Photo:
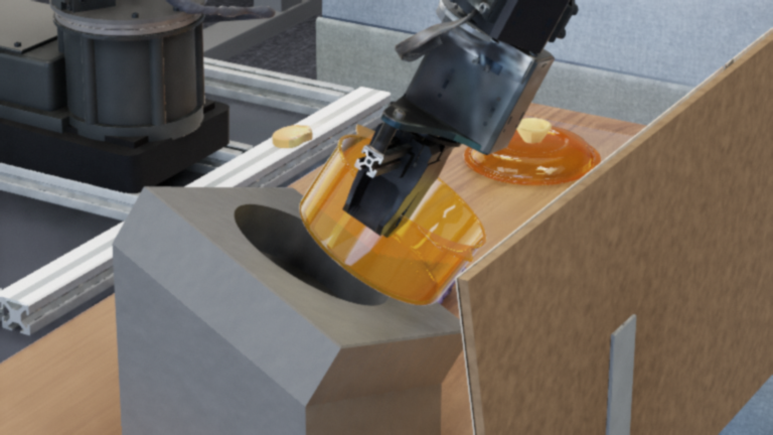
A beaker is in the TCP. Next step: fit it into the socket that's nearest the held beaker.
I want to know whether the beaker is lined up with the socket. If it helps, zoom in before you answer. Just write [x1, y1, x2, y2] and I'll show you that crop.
[170, 45, 560, 435]
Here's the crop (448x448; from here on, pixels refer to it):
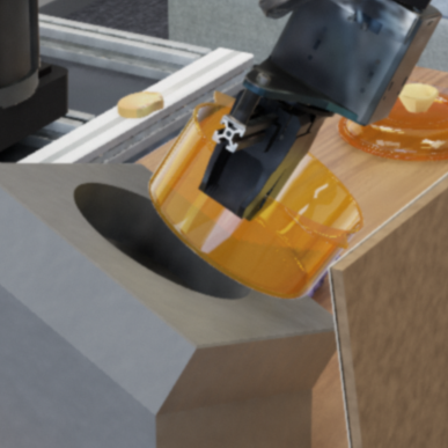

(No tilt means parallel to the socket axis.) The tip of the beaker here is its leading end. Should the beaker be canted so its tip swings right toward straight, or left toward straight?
Right

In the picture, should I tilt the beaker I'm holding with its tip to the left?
No

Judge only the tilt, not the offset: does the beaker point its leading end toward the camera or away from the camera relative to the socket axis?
away

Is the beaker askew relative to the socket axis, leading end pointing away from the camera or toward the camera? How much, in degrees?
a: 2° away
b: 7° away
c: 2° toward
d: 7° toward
a

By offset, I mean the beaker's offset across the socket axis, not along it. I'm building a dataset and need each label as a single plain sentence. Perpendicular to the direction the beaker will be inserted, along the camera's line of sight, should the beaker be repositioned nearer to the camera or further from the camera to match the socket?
It should be repositioned nearer to the camera.

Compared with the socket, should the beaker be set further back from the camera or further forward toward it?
Further forward
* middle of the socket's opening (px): (162, 240)
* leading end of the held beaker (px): (227, 238)
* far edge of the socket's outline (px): (179, 214)
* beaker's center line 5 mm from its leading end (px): (234, 229)
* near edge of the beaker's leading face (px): (211, 267)
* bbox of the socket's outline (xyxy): [74, 182, 250, 299]
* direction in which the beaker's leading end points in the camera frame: [-0.56, 0.77, 0.31]
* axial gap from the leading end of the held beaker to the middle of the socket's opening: 10.7 mm
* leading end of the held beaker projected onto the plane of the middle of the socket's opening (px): (214, 259)
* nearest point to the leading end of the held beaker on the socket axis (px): (175, 218)
